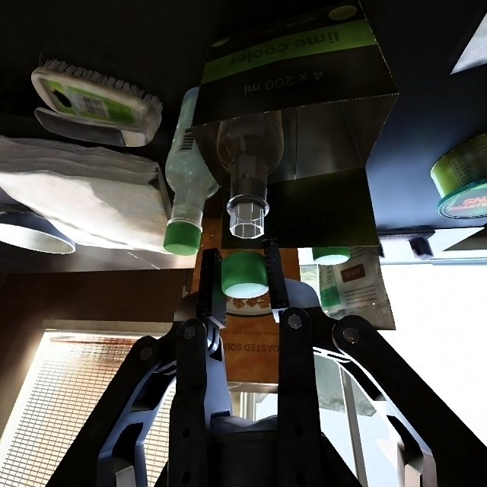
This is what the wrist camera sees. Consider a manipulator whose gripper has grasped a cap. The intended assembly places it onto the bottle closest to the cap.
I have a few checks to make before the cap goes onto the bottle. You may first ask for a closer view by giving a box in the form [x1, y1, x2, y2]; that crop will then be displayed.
[200, 200, 320, 320]
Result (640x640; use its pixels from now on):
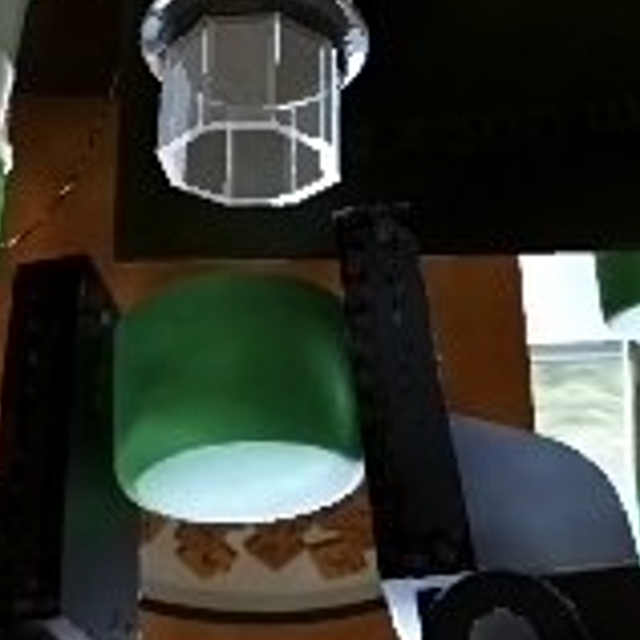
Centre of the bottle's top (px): (248, 166)
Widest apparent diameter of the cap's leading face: 238 px
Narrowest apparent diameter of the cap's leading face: 115 px
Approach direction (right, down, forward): [0.04, -0.91, 0.42]
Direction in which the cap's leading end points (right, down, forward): [-0.05, -0.83, 0.56]
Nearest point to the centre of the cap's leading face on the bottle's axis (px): (243, 320)
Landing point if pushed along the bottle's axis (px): (240, 184)
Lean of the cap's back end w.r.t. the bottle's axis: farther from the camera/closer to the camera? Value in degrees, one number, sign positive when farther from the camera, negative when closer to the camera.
-9.7
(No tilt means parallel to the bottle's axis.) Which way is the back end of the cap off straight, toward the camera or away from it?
Toward the camera, by 9.7°.
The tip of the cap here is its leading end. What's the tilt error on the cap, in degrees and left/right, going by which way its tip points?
5.1° left
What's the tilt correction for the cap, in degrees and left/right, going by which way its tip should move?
5.1° right
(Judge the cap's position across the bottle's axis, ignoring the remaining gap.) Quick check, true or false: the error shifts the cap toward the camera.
False
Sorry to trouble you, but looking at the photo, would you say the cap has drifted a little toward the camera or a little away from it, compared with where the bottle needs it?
away
